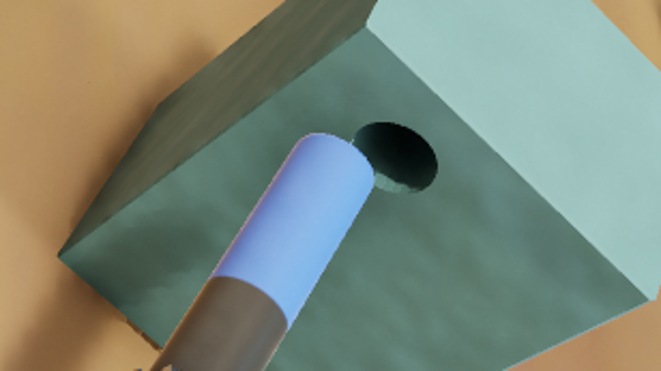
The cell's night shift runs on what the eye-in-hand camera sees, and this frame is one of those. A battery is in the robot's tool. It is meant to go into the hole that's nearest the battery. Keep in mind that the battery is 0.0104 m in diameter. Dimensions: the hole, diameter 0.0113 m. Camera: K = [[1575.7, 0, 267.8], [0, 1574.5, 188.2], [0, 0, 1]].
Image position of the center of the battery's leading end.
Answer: (339, 158)
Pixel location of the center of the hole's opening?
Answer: (393, 158)
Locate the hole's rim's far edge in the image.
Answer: (378, 187)
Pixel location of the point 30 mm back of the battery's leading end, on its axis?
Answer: (221, 347)
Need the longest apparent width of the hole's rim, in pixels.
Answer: 92 px
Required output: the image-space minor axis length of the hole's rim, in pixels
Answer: 66 px
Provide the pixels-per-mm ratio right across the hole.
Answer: 8.1
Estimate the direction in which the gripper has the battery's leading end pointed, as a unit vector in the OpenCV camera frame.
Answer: [0.45, -0.69, 0.57]
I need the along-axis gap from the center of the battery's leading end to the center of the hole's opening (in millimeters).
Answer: 7.9 mm
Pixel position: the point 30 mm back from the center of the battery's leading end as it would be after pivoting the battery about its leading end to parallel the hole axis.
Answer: (247, 334)
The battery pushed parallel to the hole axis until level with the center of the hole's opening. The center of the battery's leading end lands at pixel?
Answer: (360, 117)
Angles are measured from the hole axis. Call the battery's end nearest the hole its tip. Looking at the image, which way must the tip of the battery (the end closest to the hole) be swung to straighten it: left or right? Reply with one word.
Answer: left
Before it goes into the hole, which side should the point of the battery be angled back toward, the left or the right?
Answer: It should be angled back toward the left.
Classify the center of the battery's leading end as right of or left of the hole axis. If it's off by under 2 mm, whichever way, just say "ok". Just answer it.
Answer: left
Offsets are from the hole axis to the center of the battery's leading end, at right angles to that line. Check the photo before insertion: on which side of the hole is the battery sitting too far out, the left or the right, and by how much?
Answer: The left, 5.9 mm
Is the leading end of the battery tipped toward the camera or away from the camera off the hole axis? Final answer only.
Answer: toward
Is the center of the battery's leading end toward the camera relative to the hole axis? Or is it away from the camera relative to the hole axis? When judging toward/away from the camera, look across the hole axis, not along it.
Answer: toward
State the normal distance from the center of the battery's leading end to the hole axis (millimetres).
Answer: 6.9 mm
